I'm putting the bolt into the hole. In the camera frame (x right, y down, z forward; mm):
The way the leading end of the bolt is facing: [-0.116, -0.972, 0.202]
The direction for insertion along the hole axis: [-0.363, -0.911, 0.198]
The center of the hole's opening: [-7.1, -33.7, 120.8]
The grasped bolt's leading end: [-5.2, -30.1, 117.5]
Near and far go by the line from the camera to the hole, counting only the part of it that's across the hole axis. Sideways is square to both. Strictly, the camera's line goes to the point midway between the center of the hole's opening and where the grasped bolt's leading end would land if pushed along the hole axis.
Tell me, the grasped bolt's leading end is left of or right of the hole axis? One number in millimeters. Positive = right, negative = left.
+0.5
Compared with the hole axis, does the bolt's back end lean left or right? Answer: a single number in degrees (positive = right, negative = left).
-15
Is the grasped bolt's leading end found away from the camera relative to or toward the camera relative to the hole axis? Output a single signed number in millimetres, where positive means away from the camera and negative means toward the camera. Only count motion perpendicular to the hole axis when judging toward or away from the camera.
-2.3
